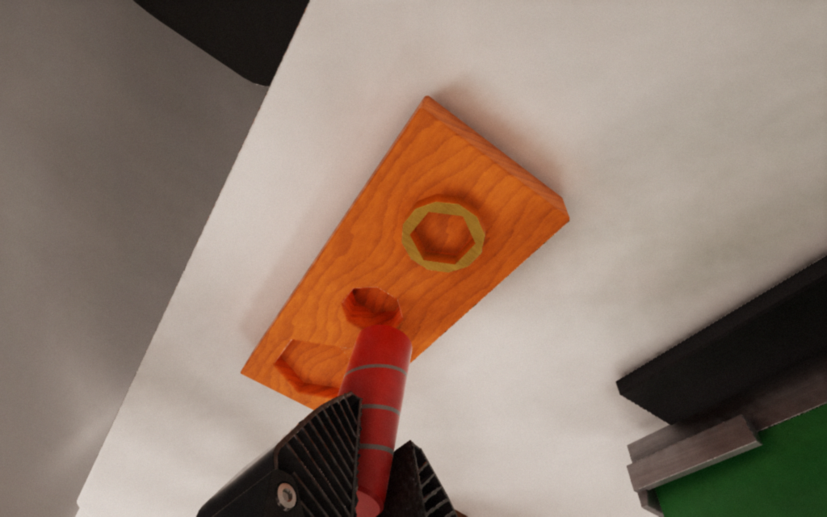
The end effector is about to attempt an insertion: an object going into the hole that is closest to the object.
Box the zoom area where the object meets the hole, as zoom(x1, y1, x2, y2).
zoom(300, 220, 510, 430)
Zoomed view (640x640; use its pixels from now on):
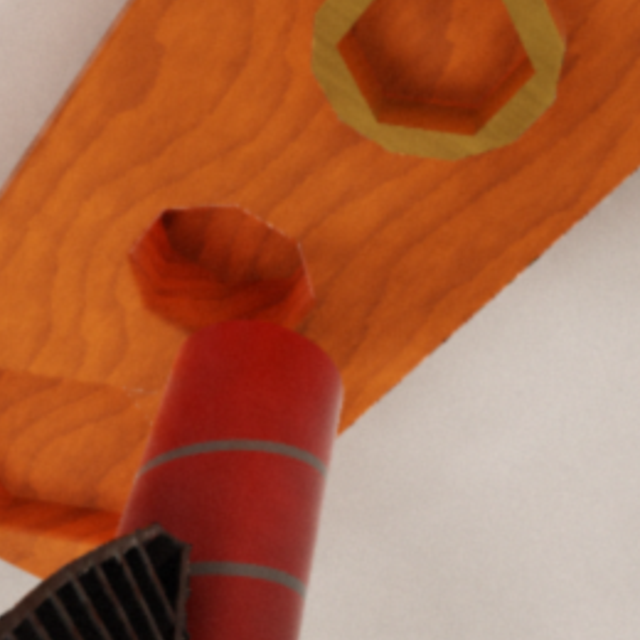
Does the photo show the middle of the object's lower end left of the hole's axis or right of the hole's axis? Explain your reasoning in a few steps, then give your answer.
Leading end at (259, 377), hole at (219, 278)
Gap along the axis ≈ 14.1 mm
Pushed straight in, it lands at (277, 307)
Its miss has a component of 63.2 px right
Scale that way ≈ 6.75 px/mm
Offset = 63.2 / 6.75 = 9.4 mm
Answer: right
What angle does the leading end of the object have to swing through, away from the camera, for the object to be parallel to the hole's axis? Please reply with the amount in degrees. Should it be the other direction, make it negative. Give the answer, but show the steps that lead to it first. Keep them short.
Leading end at (259, 377)
30 mm back along its center line: (211, 563)
If it were straight, that would be at (211, 561)
The difference has a component of 1.6 px farther from the camera
At about 4.95 px/mm, that's 1.6 / 4.95 = 0.3 mm
Its back end leans asin(0.3 / 30) = 1° that way, so its leading end points closer to the camera
Answer: 1
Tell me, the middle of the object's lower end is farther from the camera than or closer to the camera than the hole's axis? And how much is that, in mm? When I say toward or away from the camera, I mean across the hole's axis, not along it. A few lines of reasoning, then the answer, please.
Leading end at (259, 377), hole at (219, 278)
Gap along the axis ≈ 14.1 mm
Pushed straight in, it lands at (277, 307)
Its miss has a component of 11.3 px farther from the camera
Scale that way ≈ 4.86 px/mm
Offset = 11.3 / 4.86 = 2.3 mm
Answer: 2.3 mm farther
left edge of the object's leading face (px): (176, 353)
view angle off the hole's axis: 44 degrees
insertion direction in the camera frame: [0.13, -0.57, 0.81]
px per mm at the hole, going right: 6.8
